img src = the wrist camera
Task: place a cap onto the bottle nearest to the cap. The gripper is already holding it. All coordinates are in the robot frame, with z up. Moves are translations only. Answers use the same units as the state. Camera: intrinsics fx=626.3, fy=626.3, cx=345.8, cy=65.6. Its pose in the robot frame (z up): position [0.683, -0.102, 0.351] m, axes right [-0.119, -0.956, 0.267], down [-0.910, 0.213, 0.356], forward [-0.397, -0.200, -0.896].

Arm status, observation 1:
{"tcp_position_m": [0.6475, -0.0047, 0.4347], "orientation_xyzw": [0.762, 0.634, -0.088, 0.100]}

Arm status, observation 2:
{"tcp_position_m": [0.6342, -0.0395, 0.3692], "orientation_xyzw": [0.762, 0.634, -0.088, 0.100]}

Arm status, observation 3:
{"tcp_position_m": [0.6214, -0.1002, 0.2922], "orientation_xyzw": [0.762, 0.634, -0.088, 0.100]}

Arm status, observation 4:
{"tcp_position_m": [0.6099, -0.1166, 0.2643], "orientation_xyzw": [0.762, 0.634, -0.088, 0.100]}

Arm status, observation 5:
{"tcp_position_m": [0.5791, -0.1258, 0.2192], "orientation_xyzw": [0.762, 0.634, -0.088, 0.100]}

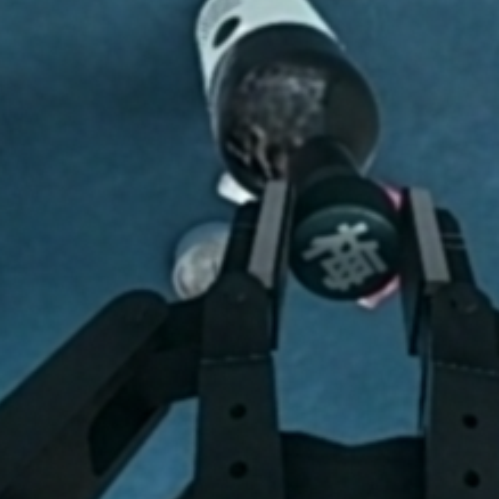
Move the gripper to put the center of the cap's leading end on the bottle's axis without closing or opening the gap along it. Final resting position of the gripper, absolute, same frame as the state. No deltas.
[0.5677, -0.1276, 0.2192]
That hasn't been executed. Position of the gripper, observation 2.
[0.6342, -0.0395, 0.3692]
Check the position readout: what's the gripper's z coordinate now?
0.2192 m
